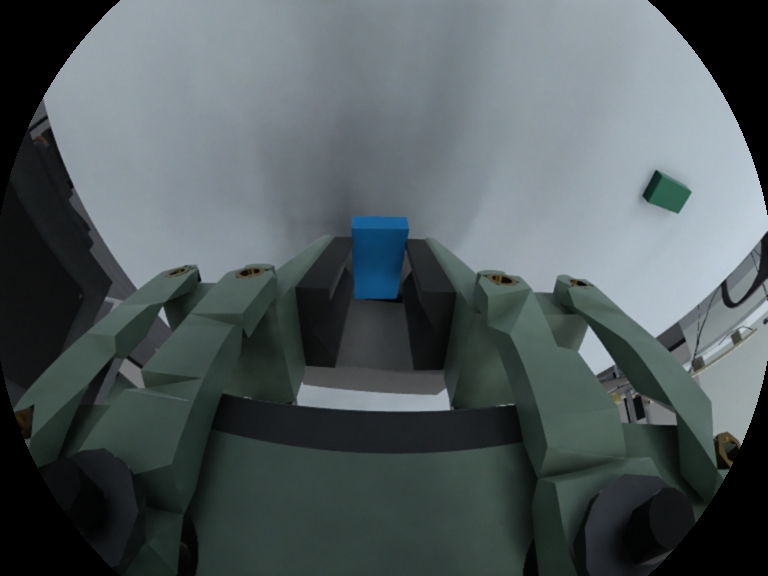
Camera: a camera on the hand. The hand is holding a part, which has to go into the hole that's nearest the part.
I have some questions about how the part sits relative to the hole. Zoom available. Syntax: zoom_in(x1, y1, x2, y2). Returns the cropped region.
zoom_in(310, 190, 450, 330)
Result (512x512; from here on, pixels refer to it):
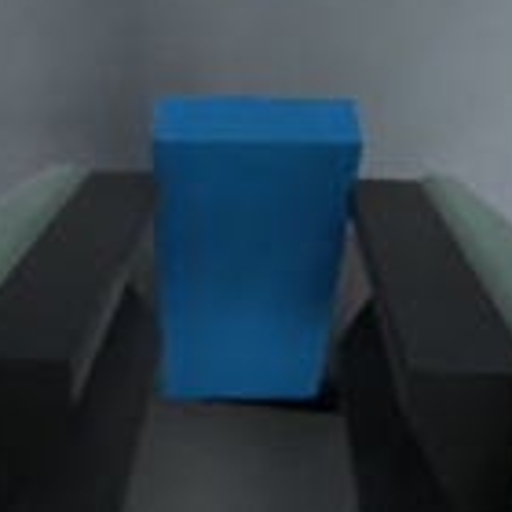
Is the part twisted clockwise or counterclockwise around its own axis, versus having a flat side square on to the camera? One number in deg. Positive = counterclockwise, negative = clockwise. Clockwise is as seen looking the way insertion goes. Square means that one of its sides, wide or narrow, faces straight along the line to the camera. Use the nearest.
5.0
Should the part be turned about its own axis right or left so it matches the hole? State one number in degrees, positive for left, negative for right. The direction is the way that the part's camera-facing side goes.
4.4
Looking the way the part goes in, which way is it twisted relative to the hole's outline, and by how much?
Counterclockwise, 4.4°
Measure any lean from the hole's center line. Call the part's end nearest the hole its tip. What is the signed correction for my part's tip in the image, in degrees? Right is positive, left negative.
-5.1°
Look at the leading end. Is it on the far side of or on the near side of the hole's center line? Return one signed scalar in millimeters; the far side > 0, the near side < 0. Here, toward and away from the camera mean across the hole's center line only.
-3.4
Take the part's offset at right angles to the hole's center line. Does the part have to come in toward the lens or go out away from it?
out
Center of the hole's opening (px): [275, 382]
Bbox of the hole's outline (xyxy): [193, 347, 354, 417]
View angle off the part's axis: 35.7°
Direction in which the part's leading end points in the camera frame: [-0.07, 0.60, 0.80]
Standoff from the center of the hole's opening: 3.6 mm
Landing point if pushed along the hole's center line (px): [234, 392]
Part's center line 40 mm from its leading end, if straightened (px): [290, 150]
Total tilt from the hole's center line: 5.2°
